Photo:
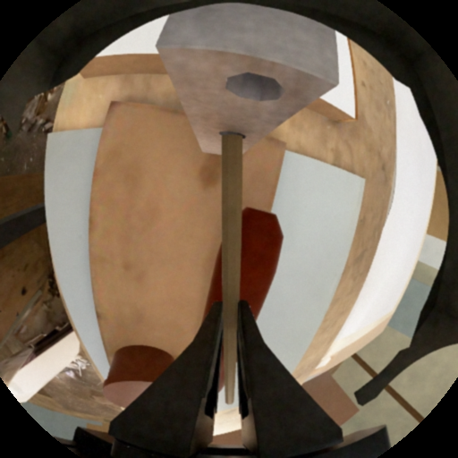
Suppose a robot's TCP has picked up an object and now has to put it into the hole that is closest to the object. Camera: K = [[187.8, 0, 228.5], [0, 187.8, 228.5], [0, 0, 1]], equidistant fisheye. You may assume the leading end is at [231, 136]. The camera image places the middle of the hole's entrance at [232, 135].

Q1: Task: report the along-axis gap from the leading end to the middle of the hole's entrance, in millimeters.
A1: 2.5

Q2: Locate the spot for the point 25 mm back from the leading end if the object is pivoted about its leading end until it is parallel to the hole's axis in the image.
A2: [222, 194]

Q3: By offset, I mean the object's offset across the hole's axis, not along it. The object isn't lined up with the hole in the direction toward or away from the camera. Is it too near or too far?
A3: Too near

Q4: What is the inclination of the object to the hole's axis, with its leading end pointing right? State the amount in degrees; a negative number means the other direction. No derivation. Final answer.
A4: -9

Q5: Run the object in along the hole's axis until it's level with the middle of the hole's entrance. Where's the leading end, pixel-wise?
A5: [232, 131]

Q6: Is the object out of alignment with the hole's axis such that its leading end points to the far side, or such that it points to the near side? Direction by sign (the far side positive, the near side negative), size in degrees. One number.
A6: -1

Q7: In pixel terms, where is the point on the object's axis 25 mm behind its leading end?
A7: [231, 195]

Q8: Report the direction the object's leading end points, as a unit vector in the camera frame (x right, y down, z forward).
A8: [0.00, -0.96, -0.28]

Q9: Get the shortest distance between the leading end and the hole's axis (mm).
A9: 7.2
